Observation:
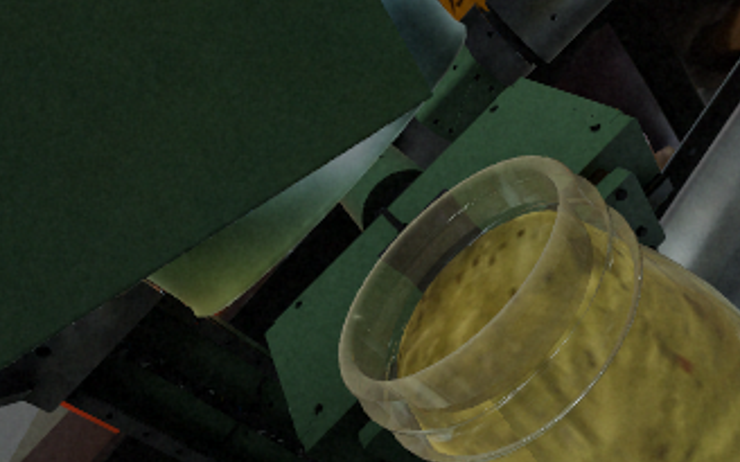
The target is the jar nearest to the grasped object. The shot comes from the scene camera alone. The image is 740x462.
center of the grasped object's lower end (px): (333, 165)
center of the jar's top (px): (443, 260)
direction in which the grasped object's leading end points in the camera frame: [0.67, 0.63, 0.39]
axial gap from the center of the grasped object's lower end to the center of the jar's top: 19 mm
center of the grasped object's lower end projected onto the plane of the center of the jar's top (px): (425, 251)

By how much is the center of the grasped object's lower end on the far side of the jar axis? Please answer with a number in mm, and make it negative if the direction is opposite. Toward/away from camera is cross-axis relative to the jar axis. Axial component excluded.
7

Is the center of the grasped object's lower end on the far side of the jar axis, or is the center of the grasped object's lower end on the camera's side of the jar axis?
far side

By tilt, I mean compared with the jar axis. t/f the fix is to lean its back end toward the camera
true
